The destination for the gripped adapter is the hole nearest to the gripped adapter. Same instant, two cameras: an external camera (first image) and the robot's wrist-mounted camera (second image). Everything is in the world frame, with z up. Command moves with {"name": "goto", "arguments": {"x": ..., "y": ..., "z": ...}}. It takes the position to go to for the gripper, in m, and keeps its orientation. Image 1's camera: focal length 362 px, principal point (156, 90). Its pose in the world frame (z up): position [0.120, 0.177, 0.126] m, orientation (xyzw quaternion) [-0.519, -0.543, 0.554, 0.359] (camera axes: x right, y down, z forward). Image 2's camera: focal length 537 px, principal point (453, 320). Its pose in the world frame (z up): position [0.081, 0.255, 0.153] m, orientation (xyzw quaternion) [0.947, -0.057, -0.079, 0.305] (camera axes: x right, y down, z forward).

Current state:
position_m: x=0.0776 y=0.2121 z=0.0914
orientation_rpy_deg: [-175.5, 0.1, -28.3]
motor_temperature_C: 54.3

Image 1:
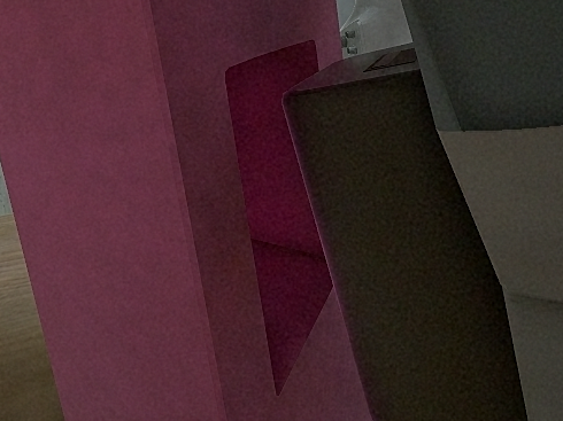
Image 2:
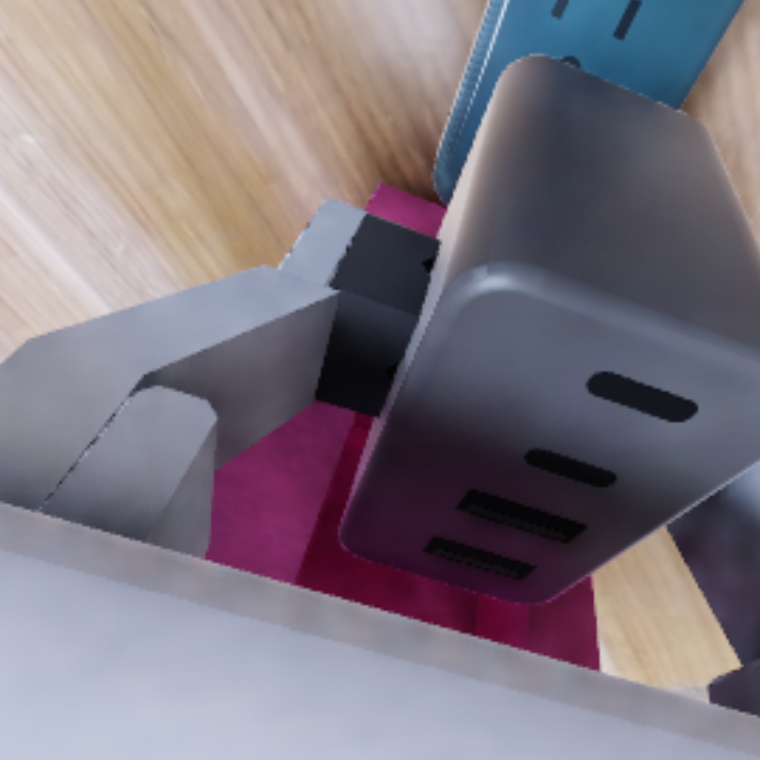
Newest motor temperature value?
54.3 C

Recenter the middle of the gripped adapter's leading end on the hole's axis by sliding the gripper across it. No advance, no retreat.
{"name": "goto", "arguments": {"x": 0.0768, "y": 0.2125, "z": 0.0936}}
